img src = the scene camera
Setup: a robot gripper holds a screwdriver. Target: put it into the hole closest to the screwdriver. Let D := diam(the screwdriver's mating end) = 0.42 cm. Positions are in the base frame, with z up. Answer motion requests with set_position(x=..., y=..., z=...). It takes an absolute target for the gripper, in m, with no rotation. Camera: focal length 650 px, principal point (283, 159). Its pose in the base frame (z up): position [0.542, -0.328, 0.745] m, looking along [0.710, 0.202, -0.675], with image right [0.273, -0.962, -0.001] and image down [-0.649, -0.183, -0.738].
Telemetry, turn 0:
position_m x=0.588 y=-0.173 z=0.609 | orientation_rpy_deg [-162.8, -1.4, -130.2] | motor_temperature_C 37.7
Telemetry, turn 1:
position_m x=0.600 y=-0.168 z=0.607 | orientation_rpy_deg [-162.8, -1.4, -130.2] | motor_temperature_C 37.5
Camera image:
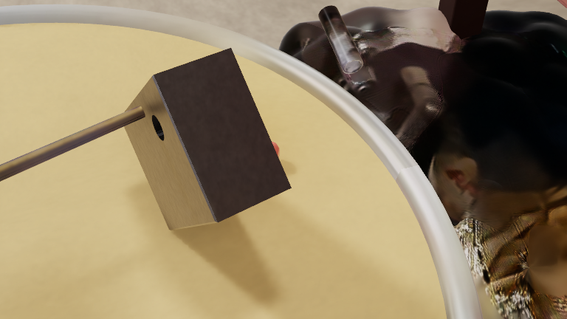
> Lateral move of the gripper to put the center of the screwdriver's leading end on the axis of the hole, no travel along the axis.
set_position(x=0.595, y=-0.174, z=0.605)
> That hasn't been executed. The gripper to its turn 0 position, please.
set_position(x=0.588, y=-0.173, z=0.609)
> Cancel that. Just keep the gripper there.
set_position(x=0.600, y=-0.168, z=0.607)
